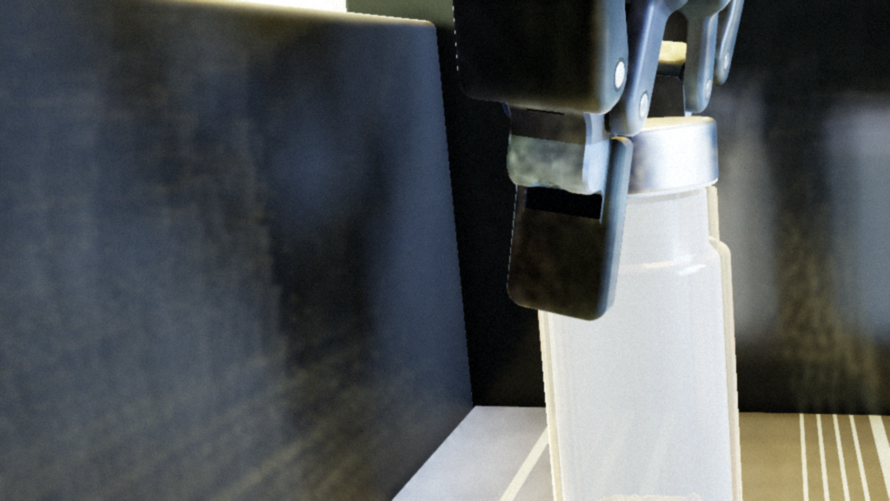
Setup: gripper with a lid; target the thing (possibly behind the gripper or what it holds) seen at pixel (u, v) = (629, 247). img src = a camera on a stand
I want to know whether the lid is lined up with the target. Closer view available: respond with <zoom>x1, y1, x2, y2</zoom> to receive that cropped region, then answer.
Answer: <zoom>410, 0, 790, 380</zoom>
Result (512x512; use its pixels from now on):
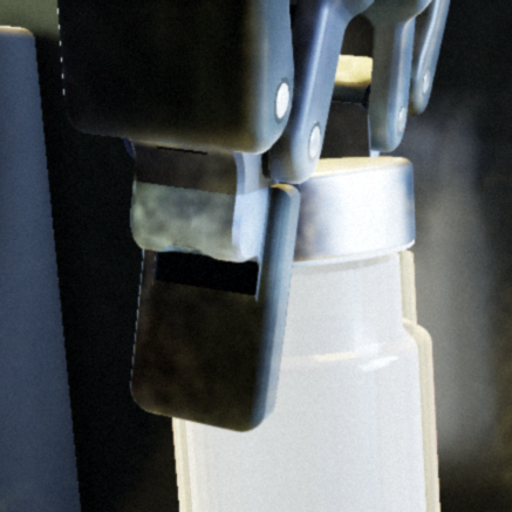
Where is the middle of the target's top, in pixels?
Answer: [295, 332]
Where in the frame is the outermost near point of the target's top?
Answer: [298, 357]
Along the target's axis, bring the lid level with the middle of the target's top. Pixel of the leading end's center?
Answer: [282, 333]
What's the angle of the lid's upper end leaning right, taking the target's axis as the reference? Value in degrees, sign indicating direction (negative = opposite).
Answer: 0
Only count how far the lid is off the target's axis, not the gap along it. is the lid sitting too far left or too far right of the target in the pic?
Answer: too far left
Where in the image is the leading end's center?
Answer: [276, 251]
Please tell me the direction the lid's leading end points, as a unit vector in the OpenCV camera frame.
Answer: [0.09, 0.98, 0.17]
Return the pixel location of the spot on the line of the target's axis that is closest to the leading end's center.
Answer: [290, 250]
